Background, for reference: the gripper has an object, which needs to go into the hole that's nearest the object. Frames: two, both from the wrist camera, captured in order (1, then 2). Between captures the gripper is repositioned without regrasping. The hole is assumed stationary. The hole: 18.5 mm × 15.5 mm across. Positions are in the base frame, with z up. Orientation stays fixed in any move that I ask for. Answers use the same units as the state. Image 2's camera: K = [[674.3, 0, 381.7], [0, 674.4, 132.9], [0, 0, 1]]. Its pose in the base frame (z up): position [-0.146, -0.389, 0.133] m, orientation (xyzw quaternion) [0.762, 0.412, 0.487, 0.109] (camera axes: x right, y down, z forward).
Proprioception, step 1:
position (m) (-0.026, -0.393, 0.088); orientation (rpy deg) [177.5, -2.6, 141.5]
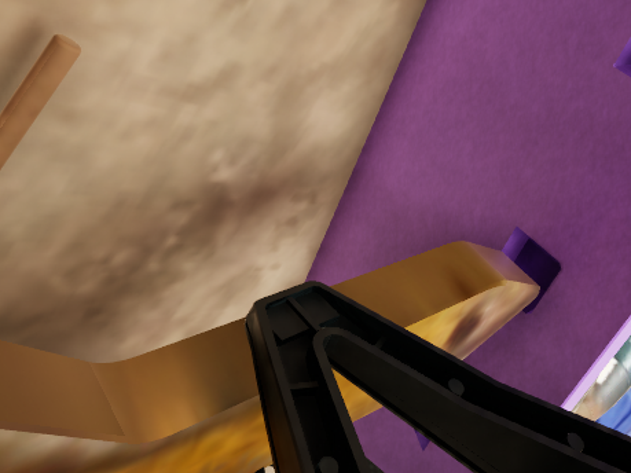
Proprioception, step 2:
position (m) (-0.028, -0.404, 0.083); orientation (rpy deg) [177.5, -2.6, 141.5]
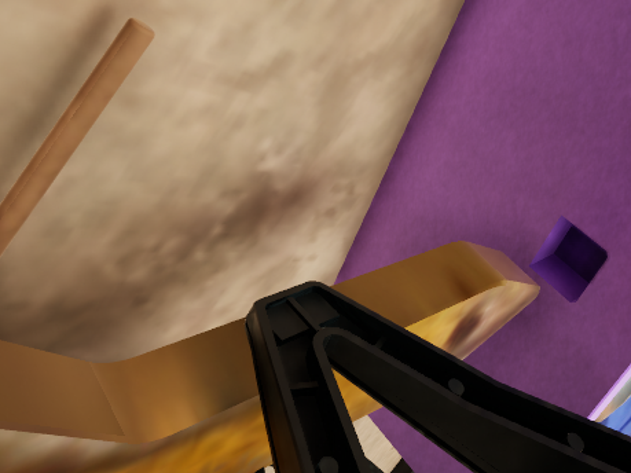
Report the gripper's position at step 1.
(-0.026, -0.393, 0.088)
